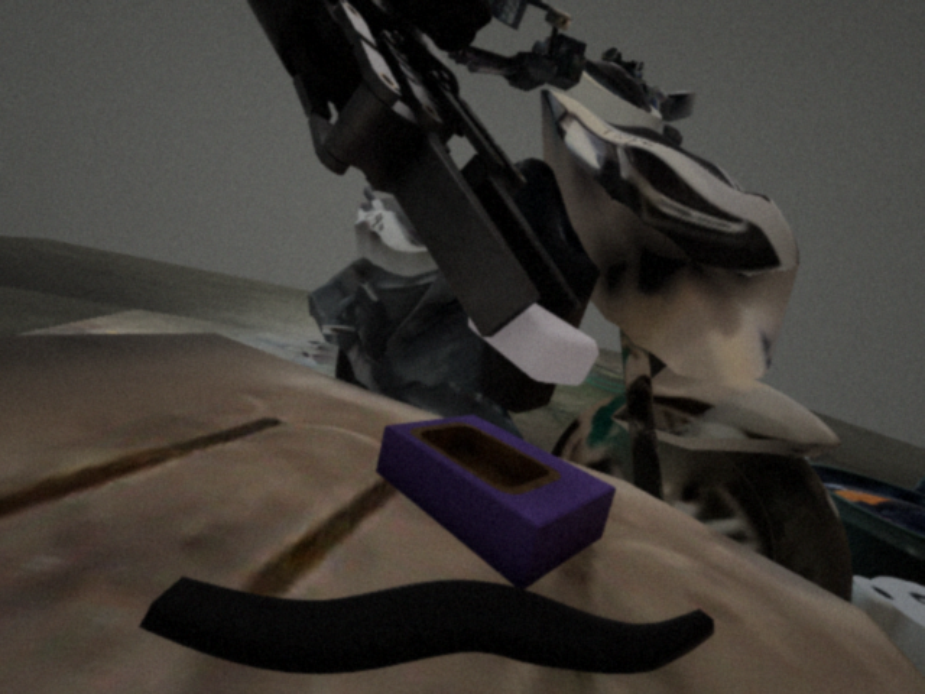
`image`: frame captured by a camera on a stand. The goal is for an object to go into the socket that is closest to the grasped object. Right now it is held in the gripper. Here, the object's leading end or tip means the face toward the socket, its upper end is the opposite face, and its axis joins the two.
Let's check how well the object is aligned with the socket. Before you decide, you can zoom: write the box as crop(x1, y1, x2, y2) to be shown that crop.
crop(380, 250, 650, 520)
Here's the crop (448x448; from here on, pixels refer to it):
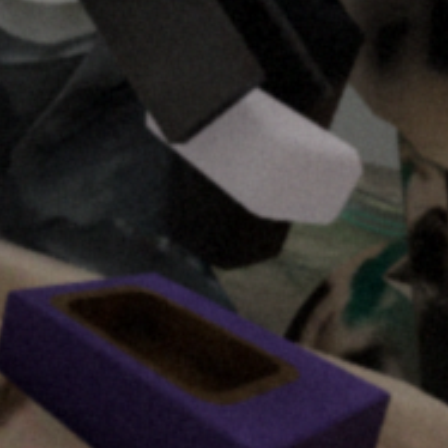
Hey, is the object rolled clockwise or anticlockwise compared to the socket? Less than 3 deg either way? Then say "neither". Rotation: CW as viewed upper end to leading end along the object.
Clockwise
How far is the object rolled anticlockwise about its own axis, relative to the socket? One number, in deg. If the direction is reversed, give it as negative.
-6
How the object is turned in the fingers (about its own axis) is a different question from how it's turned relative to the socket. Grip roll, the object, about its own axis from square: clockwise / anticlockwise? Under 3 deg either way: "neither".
Clockwise
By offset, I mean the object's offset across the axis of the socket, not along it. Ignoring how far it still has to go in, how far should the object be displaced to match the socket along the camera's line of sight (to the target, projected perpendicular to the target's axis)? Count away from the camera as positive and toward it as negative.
-7.1 mm
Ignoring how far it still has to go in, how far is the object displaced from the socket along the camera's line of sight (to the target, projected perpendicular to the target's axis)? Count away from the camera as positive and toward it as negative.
+7.1 mm
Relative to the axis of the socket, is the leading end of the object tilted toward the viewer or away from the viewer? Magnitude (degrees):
Away, 7 deg
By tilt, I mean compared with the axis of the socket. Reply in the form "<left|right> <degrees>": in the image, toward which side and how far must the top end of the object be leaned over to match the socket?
left 13
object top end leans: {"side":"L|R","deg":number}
{"side":"R","deg":13}
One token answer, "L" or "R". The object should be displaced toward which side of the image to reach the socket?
L
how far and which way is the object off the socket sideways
4.5 mm right
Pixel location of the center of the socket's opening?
(170, 334)
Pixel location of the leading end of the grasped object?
(232, 174)
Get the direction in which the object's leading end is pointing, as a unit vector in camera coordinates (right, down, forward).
[-0.40, 0.87, 0.30]
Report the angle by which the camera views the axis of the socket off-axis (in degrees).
68 deg
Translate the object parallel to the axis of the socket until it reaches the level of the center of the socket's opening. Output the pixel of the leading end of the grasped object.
(194, 327)
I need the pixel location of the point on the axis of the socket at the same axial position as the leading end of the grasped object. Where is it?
(208, 174)
